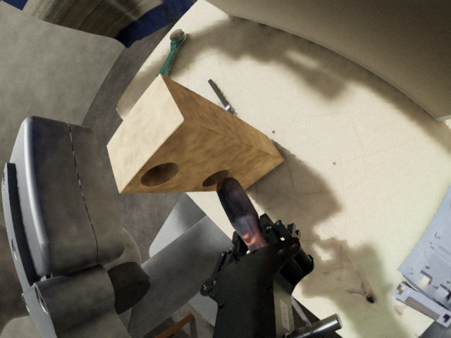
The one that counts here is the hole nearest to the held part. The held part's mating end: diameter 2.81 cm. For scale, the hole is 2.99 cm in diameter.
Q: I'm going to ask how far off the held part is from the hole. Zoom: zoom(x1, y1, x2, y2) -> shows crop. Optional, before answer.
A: zoom(180, 170, 300, 290)
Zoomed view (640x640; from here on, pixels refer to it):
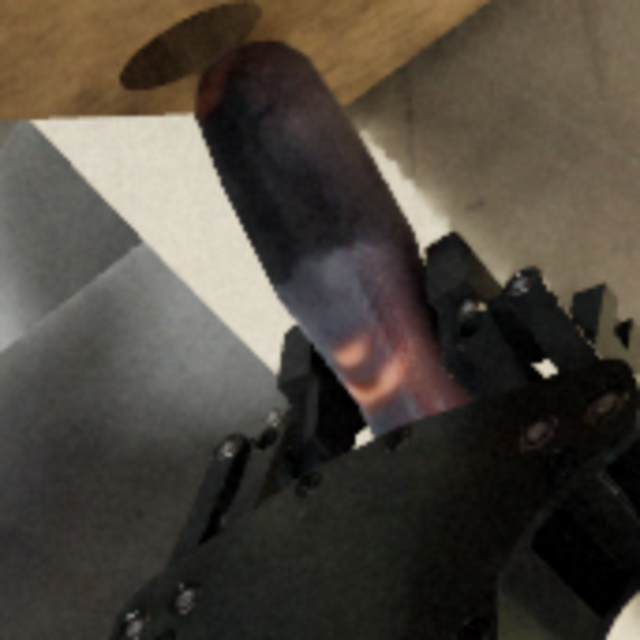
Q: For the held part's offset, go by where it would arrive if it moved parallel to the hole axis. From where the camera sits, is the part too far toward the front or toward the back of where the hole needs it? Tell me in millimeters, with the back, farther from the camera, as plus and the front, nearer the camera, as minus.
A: +13.4 mm
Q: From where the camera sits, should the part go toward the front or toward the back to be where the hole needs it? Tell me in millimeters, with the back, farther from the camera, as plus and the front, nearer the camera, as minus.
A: -13.4 mm
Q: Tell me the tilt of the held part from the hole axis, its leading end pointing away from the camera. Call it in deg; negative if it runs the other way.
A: 1
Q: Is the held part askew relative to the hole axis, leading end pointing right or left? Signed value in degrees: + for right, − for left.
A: 1
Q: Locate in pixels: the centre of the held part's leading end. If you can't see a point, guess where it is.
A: [233, 54]
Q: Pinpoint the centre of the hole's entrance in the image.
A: [191, 47]
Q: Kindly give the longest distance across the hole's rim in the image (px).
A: 160 px
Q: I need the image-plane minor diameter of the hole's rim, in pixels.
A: 52 px
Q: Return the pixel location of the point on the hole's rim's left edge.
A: [121, 86]
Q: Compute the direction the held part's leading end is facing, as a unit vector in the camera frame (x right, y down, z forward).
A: [-0.46, -0.81, 0.36]
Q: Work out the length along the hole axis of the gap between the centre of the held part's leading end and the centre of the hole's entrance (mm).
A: 0.9 mm
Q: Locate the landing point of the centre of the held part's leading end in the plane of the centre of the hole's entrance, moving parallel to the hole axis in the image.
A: [230, 50]
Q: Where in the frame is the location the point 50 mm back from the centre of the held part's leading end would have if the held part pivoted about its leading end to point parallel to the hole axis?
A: [358, 274]
